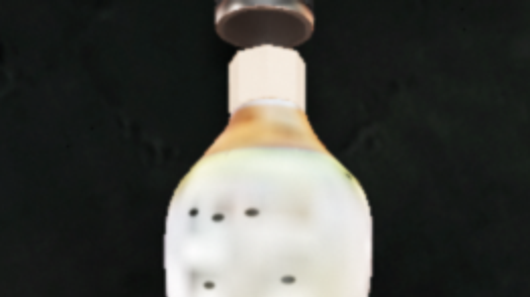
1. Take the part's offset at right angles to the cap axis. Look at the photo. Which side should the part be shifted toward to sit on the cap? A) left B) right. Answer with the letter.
A
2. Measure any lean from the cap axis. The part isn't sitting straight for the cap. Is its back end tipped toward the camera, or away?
Toward
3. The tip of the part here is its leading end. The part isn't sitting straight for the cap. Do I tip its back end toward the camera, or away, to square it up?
Away
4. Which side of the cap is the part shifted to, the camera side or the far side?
The far side, 4.8 mm.
